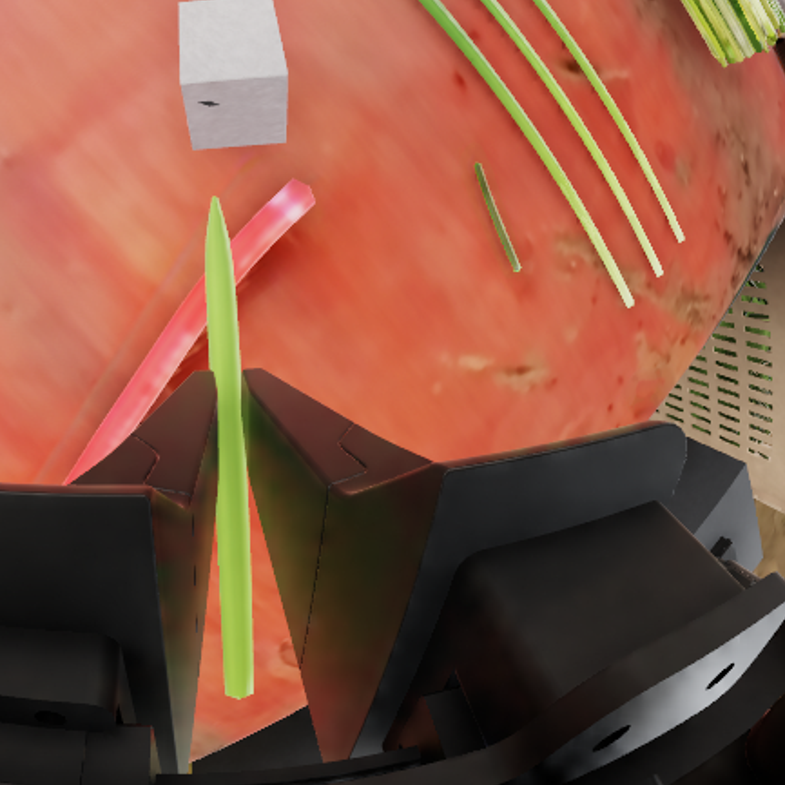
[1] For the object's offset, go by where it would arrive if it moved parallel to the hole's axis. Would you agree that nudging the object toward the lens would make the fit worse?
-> Yes
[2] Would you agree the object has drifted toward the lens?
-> Yes
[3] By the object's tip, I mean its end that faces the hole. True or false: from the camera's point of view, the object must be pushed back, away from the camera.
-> True
